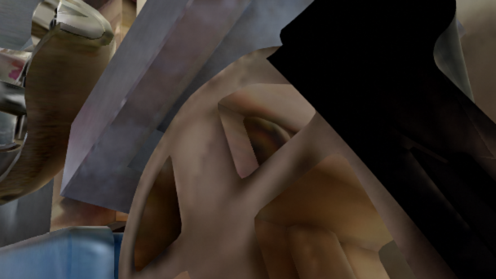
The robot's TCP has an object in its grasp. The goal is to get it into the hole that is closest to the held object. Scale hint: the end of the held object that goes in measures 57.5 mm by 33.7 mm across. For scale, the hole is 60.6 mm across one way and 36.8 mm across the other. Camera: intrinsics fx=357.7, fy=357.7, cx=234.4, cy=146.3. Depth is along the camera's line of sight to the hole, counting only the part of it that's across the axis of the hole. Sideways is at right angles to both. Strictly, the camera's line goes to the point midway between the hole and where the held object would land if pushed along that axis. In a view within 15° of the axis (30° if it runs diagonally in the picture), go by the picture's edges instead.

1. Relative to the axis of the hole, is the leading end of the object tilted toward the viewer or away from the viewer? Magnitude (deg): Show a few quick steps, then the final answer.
If it were straight, the object would be seen about 41° from end-on
It's seen about 47° from end-on
Its back end leans 47 - 41 = 6° away from the viewer, so its leading end points toward the viewer
Final answer: toward, 6 deg
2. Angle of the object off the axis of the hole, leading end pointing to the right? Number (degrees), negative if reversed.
2
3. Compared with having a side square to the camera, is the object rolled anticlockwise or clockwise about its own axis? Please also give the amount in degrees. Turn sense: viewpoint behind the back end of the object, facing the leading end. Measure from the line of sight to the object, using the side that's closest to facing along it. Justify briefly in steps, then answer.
Across its leading end, its midline runs from (220, 154) to (273, 102)
Square to the camera, that would run from (207, 143) to (283, 115)
So it's rolled about 34° anticlockwise
Final answer: anticlockwise, 34 deg
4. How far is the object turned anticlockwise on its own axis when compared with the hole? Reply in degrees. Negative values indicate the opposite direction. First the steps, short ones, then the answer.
Across its leading end, its midline runs from (220, 154) to (273, 102)
Matched to the hole, that would run from (220, 154) to (273, 101)
So it's rolled about 1° clockwise
Final answer: -1
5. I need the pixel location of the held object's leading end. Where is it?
(245, 129)
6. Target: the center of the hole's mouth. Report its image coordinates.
(257, 109)
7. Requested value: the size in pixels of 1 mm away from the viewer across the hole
3.2
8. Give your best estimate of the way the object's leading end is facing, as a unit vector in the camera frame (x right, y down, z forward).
[-0.23, -0.72, 0.65]
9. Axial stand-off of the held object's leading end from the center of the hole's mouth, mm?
5.6 mm
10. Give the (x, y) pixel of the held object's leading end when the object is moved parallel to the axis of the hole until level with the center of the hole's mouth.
(239, 115)
